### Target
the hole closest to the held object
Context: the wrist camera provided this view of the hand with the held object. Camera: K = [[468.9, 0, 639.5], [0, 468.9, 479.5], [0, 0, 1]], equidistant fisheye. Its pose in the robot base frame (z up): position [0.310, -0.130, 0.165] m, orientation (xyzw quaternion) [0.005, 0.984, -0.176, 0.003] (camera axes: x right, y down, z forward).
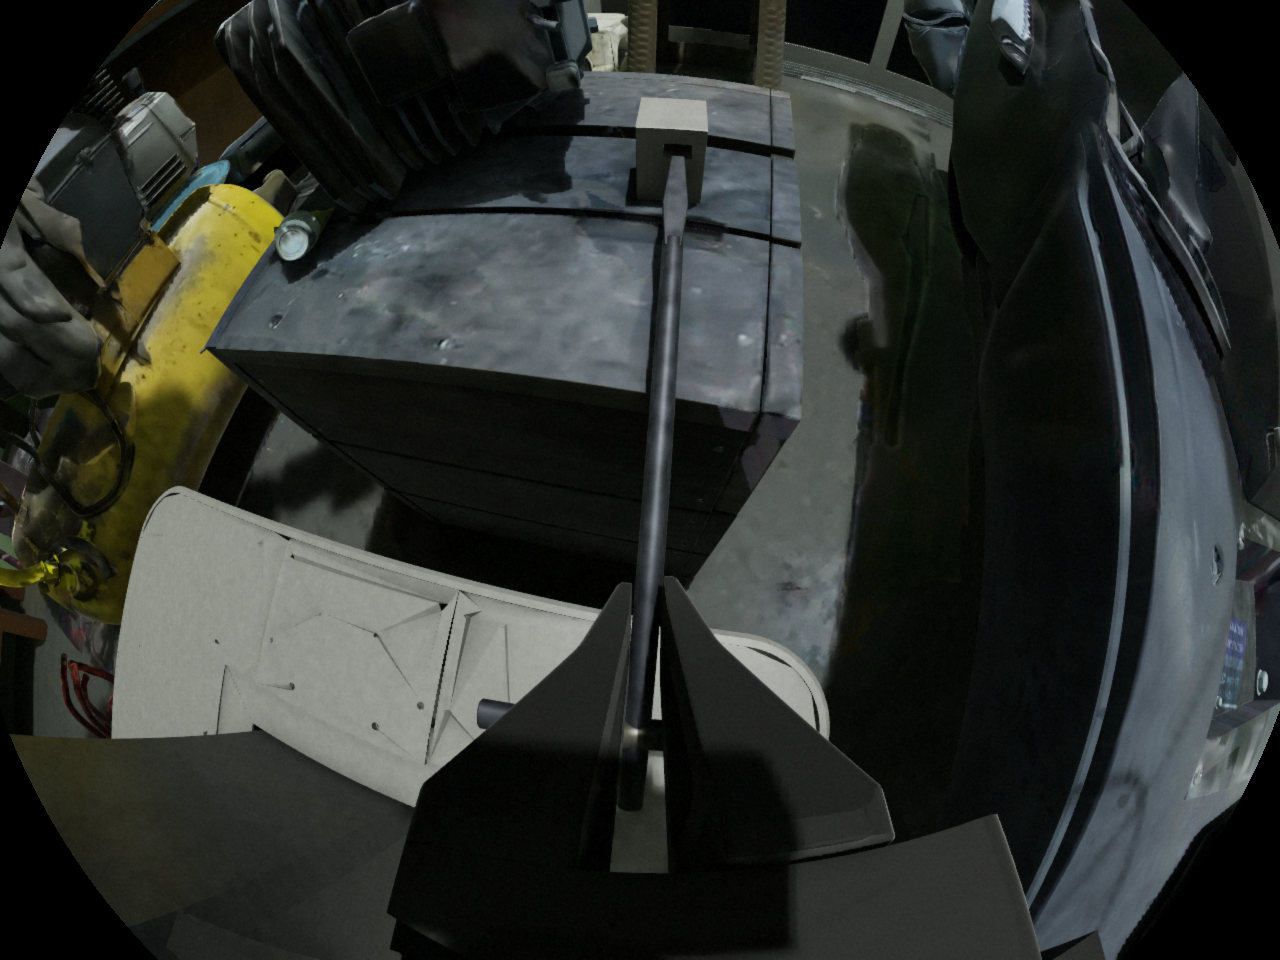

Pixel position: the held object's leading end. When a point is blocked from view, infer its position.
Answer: (677, 156)

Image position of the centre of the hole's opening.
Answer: (677, 151)

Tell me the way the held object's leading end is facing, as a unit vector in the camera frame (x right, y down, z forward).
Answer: [0.08, -0.97, 0.23]

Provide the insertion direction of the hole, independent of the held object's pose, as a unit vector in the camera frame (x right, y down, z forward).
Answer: [0.08, -0.94, 0.34]

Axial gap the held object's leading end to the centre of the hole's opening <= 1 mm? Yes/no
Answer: no

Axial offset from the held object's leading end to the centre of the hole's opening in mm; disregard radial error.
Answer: 8.2 mm

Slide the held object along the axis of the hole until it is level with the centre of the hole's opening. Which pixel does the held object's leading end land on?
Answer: (678, 147)

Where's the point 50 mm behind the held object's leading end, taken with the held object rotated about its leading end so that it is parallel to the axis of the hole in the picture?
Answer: (674, 232)

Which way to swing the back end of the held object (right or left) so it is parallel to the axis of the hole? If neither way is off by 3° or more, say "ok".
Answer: ok

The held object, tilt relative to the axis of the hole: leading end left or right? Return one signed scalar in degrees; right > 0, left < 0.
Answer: 0

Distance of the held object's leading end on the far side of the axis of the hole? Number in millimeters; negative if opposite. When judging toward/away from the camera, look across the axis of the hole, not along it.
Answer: -2.2

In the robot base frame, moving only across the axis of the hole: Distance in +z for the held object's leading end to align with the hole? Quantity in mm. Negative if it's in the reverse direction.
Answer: -2.2

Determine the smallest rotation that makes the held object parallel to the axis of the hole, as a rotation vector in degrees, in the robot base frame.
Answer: [7, -1, 0]

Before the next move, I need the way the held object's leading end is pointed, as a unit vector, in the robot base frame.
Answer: [-0.09, -0.99, 0.12]

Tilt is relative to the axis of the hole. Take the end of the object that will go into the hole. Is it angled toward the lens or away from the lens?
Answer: Toward the lens

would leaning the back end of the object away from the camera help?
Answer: no

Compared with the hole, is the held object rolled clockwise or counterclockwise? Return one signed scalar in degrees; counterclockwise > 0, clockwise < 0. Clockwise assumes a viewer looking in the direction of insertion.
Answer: -1

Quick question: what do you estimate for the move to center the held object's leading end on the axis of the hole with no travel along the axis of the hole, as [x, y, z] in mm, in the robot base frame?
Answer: [0.1, 0.0, -2.2]
